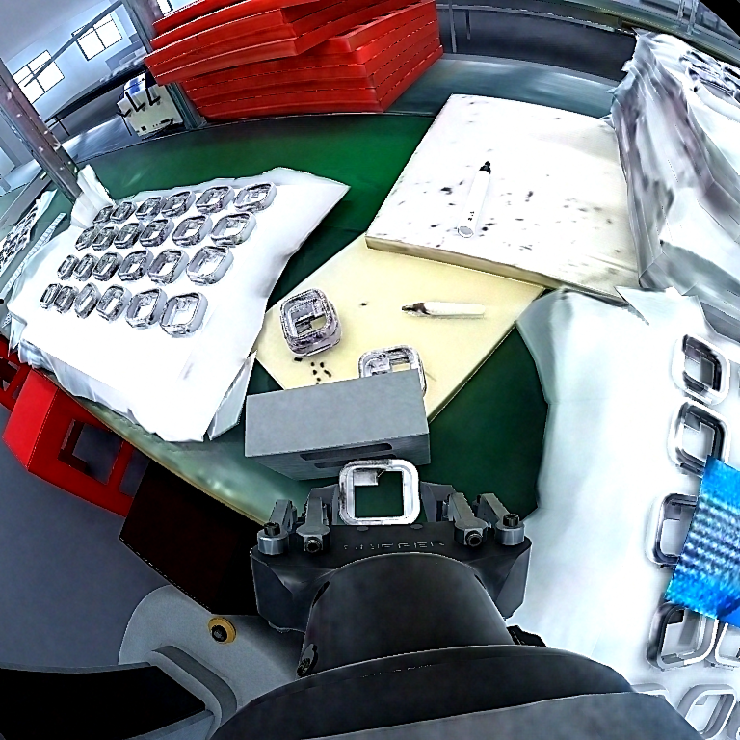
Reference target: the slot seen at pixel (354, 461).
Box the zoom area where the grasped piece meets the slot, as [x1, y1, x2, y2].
[220, 350, 490, 620]
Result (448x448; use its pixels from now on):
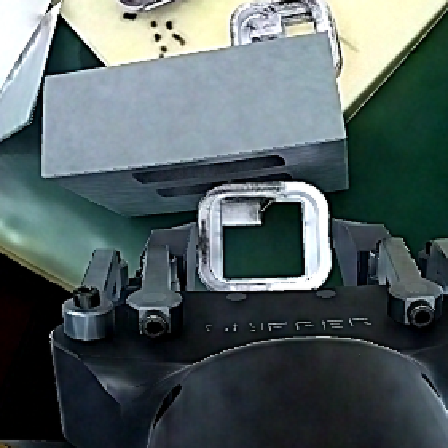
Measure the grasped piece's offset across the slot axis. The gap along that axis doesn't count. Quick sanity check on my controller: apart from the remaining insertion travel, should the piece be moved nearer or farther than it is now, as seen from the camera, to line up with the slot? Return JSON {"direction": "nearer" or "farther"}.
{"direction": "farther"}
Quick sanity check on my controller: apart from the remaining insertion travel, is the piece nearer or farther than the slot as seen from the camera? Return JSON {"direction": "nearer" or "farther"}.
{"direction": "nearer"}
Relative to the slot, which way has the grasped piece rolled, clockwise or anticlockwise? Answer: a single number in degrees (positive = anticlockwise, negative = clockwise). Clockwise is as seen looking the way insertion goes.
-11
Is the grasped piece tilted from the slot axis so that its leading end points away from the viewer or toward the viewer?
toward
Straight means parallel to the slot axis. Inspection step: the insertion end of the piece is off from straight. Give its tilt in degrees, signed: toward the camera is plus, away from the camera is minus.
2°
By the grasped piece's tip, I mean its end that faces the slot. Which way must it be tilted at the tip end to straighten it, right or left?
left
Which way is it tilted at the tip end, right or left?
right
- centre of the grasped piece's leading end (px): [262, 182]
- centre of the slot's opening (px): [223, 186]
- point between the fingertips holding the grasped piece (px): [263, 229]
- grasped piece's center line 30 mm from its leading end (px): [264, 260]
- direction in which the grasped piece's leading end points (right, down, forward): [-0.02, -0.91, 0.41]
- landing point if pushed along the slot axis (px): [261, 175]
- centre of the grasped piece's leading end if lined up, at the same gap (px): [224, 192]
